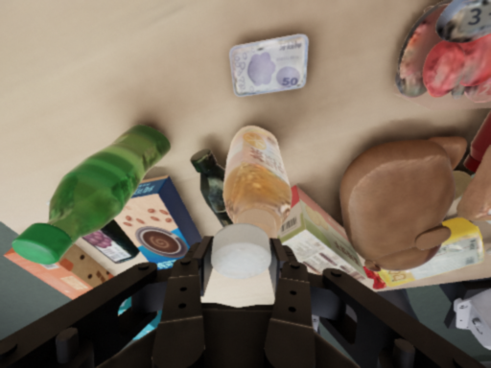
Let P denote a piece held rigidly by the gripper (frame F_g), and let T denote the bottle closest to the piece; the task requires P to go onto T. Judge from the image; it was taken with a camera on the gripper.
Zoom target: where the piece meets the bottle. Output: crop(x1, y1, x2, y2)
crop(190, 160, 310, 280)
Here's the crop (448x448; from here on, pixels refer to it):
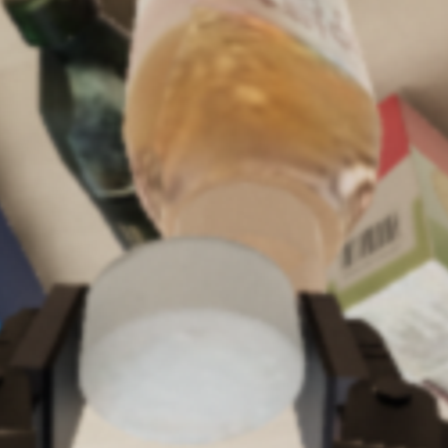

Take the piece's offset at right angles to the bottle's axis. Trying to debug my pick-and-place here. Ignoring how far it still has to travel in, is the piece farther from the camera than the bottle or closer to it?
Closer

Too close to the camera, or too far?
Too close.
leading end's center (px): (190, 306)
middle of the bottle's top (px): (247, 285)
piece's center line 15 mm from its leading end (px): (192, 376)
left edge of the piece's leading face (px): (85, 308)
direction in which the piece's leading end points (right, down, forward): [-0.04, -0.59, 0.81]
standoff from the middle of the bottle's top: 15 mm
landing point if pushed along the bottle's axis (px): (194, 245)
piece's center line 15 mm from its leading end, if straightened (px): (185, 375)
